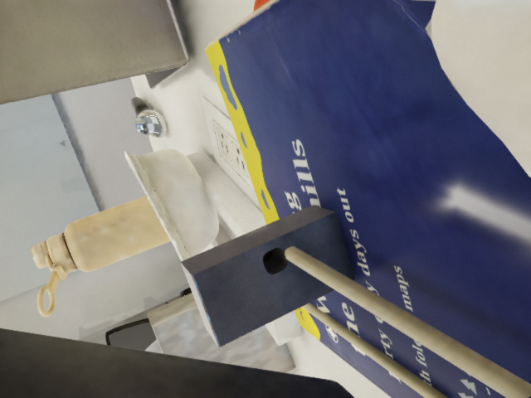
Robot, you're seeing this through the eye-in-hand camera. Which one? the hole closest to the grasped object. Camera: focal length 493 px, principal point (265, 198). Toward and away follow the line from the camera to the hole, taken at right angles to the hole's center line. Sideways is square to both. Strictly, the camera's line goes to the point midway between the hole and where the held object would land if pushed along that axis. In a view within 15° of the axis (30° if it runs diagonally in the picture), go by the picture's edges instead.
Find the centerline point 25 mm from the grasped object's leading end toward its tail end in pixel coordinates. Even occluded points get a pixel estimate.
(325, 273)

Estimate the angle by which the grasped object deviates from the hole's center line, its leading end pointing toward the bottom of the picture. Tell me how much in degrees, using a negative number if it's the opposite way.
-1

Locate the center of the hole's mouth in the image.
(275, 261)

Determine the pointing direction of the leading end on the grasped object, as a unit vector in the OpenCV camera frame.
[-0.43, -0.19, 0.88]

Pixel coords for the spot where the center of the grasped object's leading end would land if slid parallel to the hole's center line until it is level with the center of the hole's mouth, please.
(282, 248)

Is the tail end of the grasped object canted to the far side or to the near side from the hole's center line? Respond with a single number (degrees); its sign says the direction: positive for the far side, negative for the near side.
6

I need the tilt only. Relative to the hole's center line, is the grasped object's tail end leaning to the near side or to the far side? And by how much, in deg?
Far side, 6°

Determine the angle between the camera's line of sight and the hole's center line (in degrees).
26°

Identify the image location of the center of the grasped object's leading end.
(290, 253)
